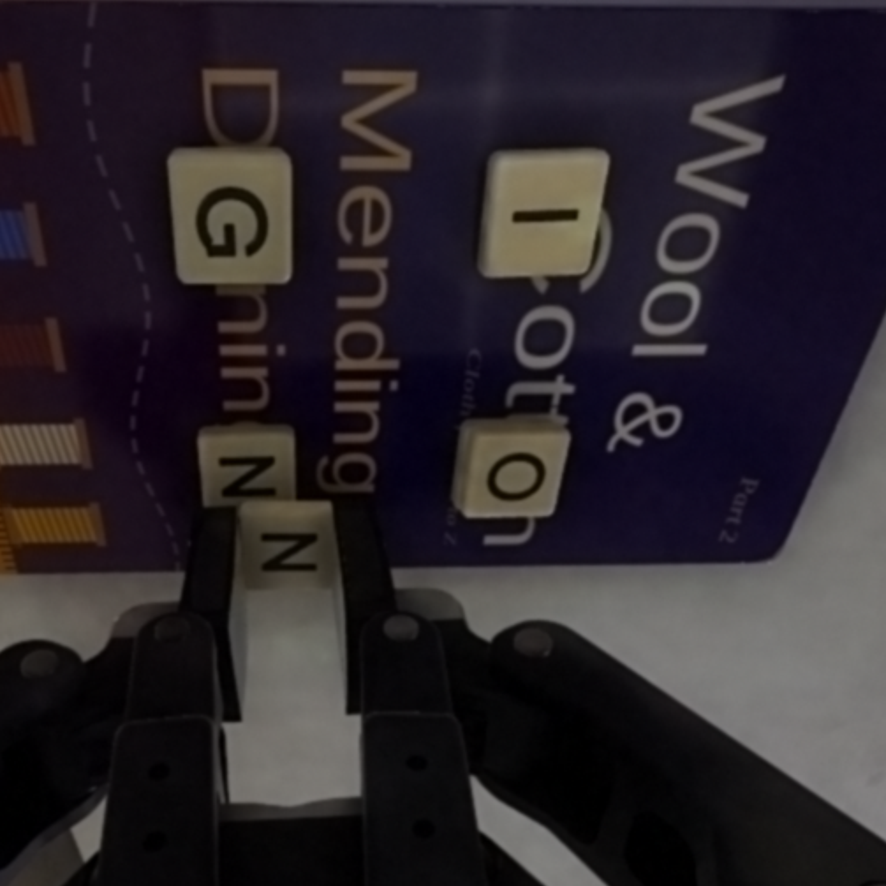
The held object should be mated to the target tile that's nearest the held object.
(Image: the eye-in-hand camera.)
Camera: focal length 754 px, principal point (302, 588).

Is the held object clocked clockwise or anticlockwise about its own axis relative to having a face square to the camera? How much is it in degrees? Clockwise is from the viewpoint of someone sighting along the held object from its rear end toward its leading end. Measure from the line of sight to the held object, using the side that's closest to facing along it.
Clockwise, 2 degrees
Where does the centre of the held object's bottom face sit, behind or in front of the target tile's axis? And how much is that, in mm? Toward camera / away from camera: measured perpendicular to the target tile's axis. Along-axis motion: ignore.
Behind, 11.1 mm
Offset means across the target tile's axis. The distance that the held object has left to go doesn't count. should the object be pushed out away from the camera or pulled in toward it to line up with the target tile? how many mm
pulled in toward the camera, 11.1 mm
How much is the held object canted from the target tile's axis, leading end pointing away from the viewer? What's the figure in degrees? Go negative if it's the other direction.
1
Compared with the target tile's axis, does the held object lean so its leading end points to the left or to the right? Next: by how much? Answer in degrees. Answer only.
0 degrees
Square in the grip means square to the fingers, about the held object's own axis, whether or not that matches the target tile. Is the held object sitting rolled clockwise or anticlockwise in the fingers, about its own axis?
Clockwise
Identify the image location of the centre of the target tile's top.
(247, 477)
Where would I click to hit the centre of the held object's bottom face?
(288, 541)
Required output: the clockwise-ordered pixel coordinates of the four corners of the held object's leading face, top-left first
(240, 500), (337, 500), (333, 580), (242, 580)
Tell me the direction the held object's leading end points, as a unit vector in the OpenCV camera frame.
[-0.04, -0.57, 0.82]
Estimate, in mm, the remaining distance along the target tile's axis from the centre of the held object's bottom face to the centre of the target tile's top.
6.7 mm
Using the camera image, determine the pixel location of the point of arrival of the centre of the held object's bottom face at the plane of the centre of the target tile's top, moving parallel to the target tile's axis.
(288, 525)
